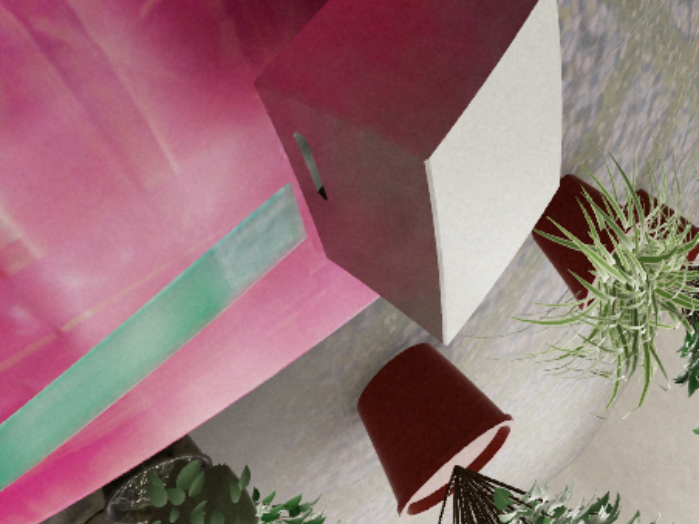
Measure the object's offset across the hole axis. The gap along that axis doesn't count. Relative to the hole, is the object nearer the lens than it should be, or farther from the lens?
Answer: Farther
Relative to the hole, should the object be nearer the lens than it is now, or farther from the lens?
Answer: Nearer
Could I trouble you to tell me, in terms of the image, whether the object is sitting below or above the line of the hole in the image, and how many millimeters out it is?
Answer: Below, 3.1 mm
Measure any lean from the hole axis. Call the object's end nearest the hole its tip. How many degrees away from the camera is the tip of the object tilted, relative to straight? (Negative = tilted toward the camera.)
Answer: 2°
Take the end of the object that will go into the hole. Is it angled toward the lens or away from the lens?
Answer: Away from the lens
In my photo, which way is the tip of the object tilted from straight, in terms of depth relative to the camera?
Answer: Away from the camera
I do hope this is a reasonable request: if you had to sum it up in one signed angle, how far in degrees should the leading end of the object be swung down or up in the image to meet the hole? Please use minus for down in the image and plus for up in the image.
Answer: +4°
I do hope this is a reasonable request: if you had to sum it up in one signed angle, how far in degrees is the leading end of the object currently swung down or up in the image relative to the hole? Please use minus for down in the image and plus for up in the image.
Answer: -4°
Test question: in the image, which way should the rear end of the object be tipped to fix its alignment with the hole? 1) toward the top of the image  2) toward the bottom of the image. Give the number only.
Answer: 2
